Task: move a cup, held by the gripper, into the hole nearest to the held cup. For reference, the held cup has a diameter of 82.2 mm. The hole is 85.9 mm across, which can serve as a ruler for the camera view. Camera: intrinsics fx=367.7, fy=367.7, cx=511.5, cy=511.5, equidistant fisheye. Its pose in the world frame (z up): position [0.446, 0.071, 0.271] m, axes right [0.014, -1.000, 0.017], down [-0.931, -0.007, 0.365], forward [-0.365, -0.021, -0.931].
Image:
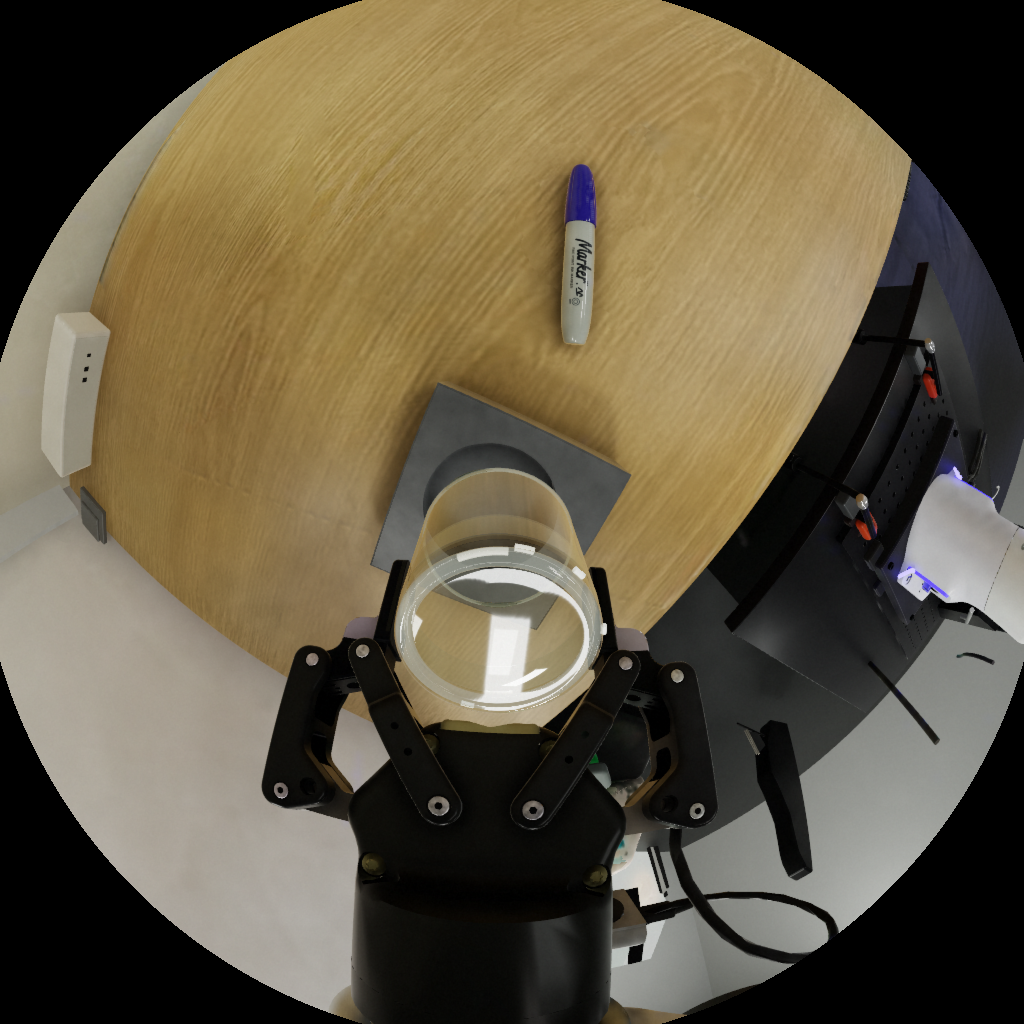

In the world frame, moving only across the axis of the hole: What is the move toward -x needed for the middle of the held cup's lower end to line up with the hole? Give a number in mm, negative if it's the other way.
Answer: -3.5
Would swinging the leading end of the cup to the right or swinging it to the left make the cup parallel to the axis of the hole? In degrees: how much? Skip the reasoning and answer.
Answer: 1° right
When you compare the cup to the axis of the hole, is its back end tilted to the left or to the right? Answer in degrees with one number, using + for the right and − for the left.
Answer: +1
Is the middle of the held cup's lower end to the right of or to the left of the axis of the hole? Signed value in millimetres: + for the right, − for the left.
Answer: +6.0
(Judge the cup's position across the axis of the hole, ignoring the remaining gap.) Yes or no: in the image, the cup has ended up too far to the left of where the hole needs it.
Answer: No
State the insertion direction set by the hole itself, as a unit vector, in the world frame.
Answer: [0.00, 0.00, -1.00]
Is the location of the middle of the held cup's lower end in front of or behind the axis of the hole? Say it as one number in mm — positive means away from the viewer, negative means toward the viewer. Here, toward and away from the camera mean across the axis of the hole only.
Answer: +3.0
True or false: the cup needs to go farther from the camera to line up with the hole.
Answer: False
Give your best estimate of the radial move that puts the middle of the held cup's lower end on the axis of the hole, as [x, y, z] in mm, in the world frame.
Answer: [3.5, 5.7, 0.0]
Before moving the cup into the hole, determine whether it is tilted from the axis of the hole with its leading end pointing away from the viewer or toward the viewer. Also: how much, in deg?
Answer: 2° away
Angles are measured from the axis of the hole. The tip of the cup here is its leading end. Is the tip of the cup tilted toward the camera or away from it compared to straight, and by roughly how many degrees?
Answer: Away from the camera, 2°
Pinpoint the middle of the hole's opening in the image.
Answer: (489, 510)
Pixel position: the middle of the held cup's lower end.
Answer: (497, 541)
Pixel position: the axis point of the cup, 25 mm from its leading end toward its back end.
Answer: (497, 563)
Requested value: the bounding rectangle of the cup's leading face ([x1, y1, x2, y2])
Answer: [422, 467, 572, 604]
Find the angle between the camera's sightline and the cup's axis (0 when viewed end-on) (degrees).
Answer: 24
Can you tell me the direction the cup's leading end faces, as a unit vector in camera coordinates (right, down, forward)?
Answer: [-0.04, -0.34, 0.94]
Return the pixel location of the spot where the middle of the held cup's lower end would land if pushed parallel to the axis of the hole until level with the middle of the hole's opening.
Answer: (498, 515)
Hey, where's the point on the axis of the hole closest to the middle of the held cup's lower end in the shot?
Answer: (486, 535)
